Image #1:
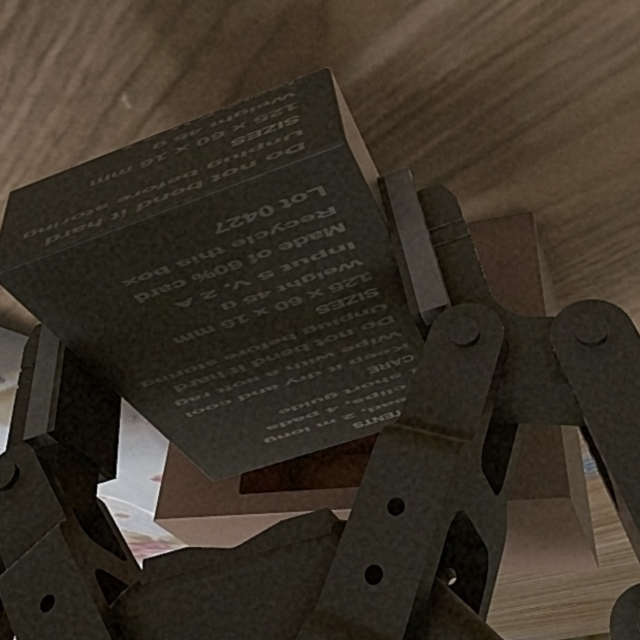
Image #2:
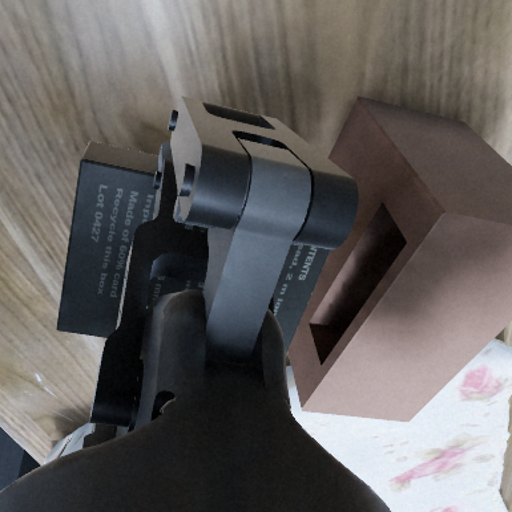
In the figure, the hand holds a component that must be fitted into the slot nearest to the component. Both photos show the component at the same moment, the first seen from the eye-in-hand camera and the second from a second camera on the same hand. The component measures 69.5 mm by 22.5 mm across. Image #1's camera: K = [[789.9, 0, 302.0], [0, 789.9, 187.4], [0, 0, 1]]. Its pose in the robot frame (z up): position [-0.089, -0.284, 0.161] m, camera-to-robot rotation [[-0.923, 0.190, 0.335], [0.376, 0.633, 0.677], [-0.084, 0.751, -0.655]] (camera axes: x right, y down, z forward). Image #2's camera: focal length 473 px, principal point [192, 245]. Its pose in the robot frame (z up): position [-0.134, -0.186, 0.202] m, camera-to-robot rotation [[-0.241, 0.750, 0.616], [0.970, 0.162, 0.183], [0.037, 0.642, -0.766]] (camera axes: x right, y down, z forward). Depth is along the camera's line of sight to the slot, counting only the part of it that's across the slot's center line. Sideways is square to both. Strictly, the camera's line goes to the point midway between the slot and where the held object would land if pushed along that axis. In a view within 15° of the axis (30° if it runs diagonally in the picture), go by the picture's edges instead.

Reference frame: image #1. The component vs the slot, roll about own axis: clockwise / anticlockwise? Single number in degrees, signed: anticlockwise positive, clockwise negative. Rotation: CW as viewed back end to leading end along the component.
12
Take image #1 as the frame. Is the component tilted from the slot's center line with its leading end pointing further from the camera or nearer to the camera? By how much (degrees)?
1 deg nearer
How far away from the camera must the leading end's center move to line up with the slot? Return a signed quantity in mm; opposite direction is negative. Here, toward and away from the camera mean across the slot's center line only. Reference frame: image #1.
-2.0
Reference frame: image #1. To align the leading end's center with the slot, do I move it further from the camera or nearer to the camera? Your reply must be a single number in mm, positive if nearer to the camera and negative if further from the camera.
2.0
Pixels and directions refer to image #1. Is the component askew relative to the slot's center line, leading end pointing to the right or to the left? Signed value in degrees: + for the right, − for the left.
-1
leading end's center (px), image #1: [332, 405]
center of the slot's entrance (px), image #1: [360, 442]
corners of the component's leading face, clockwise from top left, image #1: [210, 406], [450, 330], [472, 405], [212, 483]
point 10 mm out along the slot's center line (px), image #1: [348, 427]
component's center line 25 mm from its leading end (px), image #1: [296, 356]
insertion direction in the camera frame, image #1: [0.38, 0.63, 0.68]
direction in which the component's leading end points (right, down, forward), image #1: [0.37, 0.65, 0.66]
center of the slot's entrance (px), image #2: [349, 289]
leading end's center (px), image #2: [303, 281]
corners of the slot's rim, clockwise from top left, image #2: [382, 201], [407, 242], [321, 366], [308, 322]
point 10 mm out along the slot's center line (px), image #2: [327, 285]
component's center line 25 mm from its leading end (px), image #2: [244, 270]
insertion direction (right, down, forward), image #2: [0.97, 0.16, 0.18]
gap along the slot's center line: 19.4 mm
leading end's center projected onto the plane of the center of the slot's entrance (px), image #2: [347, 288]
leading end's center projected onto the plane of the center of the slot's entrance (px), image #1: [357, 437]
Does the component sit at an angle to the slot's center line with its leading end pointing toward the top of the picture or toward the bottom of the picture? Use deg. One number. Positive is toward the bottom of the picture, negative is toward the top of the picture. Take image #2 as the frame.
1
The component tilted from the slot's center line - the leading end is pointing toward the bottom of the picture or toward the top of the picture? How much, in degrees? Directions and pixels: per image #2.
1 deg down
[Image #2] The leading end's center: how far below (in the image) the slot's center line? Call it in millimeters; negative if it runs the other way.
-0.4
